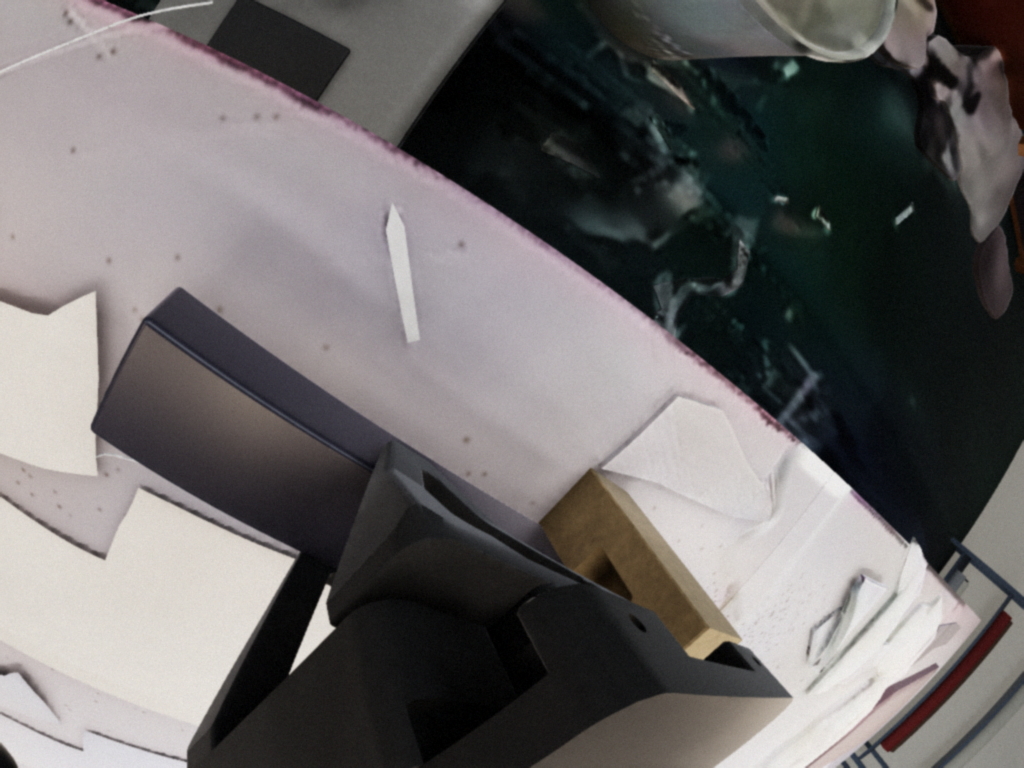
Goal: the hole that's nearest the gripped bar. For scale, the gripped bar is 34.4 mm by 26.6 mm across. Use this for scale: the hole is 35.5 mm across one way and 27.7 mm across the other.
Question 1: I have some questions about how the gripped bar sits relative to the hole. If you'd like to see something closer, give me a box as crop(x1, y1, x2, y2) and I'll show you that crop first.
crop(210, 138, 840, 768)
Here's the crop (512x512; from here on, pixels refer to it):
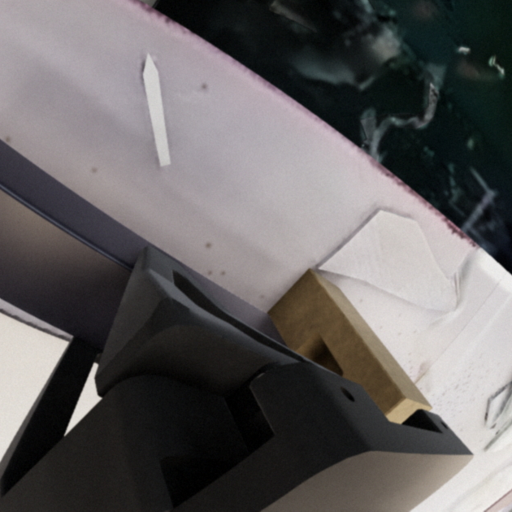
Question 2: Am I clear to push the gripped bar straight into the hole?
No. Tilt the gripped bar's rear end 5° farther from the camera, pivoting on its leading end. Move the gripped bar 0.7 mm down in the image and 19.4 mm closer to the camera. Then push it straight in.
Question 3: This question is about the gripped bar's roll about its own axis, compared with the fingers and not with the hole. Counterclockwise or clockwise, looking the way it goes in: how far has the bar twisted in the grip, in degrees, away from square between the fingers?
clockwise, 2 degrees
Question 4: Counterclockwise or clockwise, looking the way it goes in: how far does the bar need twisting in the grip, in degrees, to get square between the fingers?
counterclockwise, 2 degrees
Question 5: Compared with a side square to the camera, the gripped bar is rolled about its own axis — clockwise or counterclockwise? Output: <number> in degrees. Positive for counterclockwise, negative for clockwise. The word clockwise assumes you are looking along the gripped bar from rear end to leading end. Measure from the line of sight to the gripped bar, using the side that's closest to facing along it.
-31
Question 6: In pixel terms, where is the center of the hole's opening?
(301, 377)
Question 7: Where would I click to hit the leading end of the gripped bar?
(253, 357)
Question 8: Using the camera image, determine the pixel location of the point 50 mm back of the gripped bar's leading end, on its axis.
(168, 316)
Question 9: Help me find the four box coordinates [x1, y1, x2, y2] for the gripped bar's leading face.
[220, 313, 293, 401]
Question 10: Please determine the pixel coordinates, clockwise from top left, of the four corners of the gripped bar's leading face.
(220, 359), (269, 313), (293, 353), (237, 401)
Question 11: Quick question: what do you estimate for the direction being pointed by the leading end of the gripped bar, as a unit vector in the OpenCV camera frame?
[0.65, 0.54, 0.53]
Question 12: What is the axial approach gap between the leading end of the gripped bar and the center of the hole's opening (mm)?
13.4 mm
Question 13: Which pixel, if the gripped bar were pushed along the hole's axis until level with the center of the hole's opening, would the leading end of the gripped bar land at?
(273, 365)
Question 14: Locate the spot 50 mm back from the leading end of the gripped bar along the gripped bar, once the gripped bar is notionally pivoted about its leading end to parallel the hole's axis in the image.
(162, 316)
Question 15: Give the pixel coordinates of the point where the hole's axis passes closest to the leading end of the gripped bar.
(281, 370)
